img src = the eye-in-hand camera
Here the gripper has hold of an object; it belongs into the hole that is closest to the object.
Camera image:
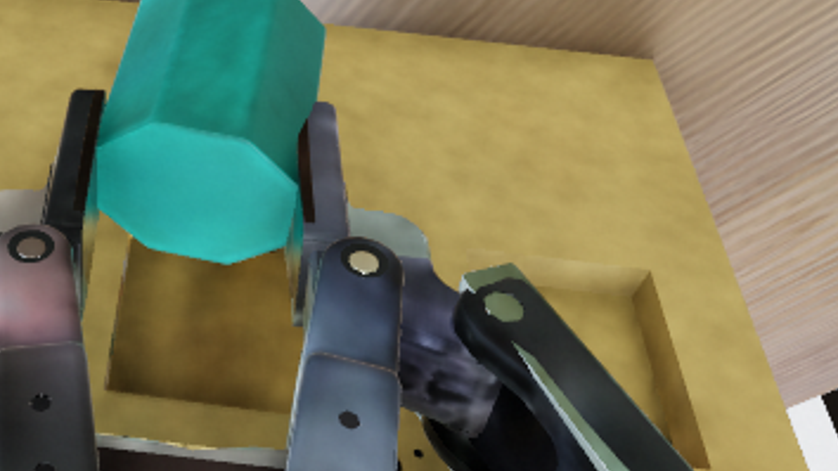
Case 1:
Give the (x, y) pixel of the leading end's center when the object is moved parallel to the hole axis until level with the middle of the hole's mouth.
(198, 233)

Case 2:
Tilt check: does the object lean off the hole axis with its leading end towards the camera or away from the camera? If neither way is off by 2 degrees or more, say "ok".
Away

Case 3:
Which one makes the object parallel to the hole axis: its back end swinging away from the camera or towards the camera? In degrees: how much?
Away, 3 degrees

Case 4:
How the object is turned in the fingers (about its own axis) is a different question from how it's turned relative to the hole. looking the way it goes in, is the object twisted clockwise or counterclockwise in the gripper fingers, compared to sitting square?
clockwise

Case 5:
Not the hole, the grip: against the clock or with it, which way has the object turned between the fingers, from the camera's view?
with

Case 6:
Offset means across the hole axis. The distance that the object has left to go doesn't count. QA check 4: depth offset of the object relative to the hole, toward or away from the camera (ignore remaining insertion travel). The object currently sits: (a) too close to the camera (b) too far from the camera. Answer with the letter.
b

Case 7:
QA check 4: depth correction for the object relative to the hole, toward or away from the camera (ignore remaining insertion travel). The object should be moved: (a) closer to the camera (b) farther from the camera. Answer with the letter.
a

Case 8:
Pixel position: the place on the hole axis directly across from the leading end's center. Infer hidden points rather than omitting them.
(224, 244)

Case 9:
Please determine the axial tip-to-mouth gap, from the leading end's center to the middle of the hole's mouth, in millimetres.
20.4 mm

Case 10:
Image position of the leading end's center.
(206, 172)

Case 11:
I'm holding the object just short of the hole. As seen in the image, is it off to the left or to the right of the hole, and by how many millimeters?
To the left, 5.6 mm

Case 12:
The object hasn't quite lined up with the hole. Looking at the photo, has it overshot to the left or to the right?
It has overshot to the left.

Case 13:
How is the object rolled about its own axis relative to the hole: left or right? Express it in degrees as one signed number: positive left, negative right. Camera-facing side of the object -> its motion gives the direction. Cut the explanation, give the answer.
5

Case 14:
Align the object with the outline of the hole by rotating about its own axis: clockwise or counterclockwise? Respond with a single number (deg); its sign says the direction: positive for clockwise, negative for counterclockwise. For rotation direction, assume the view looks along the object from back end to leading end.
-5

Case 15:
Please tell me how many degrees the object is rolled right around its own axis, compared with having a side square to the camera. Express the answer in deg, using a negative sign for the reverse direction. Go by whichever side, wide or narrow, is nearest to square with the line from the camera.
-4
